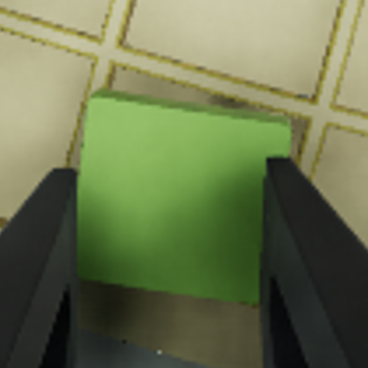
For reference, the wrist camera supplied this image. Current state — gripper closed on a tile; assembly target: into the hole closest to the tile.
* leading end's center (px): [178, 194]
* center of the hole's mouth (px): [183, 186]
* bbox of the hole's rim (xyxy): [63, 64, 308, 303]
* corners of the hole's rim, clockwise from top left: [113, 64], [308, 120], [254, 303], [63, 245]
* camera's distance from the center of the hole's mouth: 12.4 cm
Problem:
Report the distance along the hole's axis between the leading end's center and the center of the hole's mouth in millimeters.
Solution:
Hard to tell when looking along the axis: about 0 to 7 mm. A side view would settle it.
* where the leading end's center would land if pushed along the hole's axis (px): [182, 188]
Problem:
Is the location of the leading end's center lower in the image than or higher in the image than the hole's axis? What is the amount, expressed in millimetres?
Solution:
lower, 0.2 mm
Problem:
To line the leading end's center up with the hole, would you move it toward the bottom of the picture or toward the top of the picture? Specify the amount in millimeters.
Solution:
up, 0.2 mm
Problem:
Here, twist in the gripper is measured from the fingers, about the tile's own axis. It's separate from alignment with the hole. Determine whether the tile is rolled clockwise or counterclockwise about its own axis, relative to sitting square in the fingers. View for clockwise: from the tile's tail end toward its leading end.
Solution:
clockwise
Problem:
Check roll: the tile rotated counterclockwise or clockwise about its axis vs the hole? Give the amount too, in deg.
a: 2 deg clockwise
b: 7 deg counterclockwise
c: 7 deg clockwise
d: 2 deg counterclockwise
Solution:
b
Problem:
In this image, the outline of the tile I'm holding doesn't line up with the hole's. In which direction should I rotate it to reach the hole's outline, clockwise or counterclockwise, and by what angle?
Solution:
Clockwise, 7°.
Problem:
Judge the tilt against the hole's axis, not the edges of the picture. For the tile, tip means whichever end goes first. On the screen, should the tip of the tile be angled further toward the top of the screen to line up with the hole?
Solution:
No
